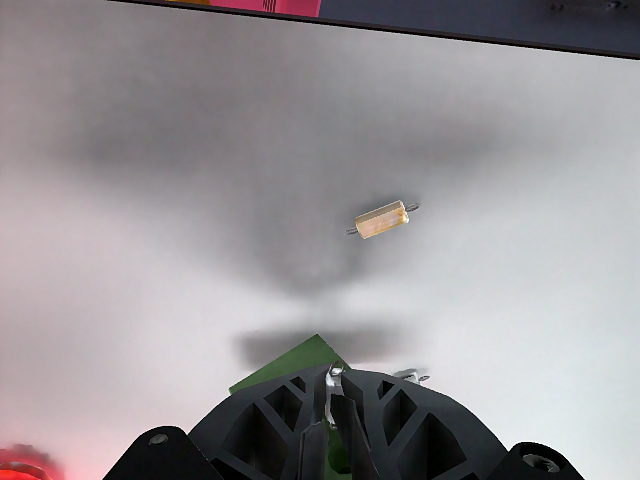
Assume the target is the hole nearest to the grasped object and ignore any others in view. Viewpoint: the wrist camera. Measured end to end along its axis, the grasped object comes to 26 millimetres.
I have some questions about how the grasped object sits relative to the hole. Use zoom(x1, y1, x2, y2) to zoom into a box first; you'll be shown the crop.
zoom(240, 310, 410, 480)
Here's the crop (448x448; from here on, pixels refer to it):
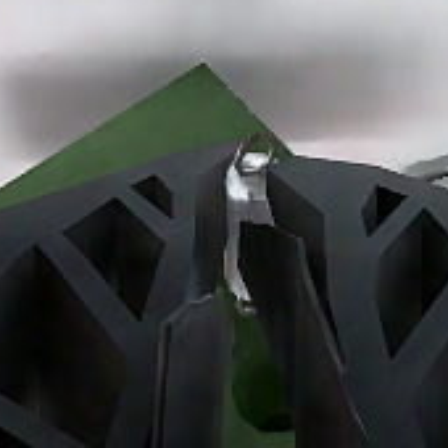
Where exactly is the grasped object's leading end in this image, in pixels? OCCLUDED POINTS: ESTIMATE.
(256, 313)
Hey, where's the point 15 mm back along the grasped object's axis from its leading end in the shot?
(256, 214)
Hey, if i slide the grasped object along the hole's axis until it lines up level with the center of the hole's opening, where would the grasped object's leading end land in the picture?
(258, 324)
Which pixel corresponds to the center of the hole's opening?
(273, 388)
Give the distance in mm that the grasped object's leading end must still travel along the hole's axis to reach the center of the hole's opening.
2 mm
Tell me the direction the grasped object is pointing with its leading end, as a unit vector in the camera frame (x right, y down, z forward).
[0.02, 0.93, 0.36]
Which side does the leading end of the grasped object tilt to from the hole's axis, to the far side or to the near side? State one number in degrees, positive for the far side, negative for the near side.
-11.5
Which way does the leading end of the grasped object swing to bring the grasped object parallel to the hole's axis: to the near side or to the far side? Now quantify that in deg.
far side, 11.5°
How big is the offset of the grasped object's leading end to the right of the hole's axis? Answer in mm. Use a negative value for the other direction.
0
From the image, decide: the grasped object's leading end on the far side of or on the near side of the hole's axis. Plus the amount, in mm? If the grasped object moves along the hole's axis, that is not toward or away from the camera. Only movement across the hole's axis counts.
far side, 8 mm
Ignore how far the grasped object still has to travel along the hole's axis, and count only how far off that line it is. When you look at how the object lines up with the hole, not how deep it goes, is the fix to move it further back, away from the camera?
No
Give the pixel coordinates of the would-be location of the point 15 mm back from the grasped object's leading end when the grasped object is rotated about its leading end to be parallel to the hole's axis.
(243, 239)
